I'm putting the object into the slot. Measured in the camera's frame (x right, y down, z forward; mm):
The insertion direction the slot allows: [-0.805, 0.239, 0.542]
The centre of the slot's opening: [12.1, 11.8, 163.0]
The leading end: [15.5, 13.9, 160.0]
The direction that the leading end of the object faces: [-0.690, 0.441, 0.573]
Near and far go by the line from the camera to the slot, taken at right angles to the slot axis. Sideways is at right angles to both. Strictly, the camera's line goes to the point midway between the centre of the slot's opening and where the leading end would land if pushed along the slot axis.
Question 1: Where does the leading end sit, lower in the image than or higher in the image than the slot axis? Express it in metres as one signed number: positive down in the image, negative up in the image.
0.0031
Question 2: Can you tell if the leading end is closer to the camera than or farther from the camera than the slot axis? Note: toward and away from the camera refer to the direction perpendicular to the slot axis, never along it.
closer
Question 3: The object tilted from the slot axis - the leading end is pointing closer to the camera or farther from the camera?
farther
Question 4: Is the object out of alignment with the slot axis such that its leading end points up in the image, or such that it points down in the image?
down
